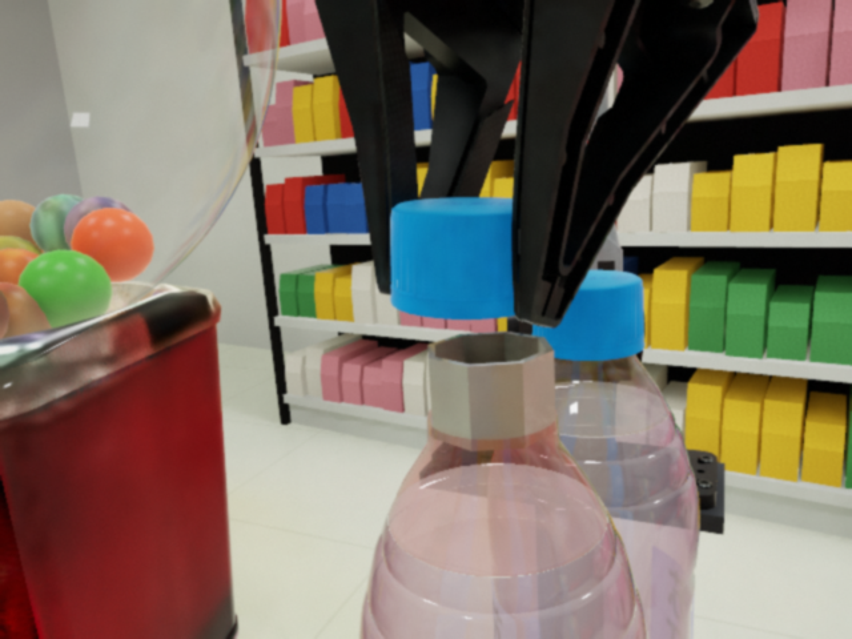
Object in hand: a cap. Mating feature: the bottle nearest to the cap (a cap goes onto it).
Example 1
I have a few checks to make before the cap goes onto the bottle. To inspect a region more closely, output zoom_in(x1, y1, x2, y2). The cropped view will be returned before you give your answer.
zoom_in(350, 180, 590, 420)
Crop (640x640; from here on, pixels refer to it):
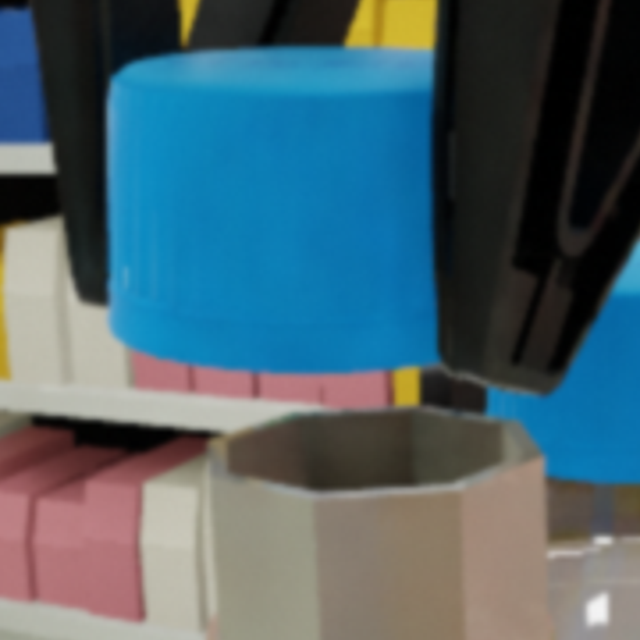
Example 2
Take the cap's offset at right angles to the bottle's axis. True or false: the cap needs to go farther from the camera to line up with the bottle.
False
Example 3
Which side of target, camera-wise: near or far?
Far.
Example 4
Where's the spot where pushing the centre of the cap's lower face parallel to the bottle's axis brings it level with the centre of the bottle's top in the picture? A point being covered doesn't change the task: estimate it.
[316, 423]
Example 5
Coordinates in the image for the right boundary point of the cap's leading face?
[516, 318]
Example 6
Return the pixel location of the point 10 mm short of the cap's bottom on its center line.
[310, 190]
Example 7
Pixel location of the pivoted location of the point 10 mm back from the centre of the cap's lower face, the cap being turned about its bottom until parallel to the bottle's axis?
[304, 190]
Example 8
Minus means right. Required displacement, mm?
-3.9 mm
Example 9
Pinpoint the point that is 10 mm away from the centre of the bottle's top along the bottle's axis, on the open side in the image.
[364, 314]
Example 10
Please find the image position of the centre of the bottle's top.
[369, 447]
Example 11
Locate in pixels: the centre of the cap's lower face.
[311, 319]
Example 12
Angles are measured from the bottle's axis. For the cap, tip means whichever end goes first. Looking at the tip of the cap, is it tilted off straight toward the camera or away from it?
Away
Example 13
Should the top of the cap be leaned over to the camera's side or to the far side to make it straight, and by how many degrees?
To the far side, 2.5 degrees.
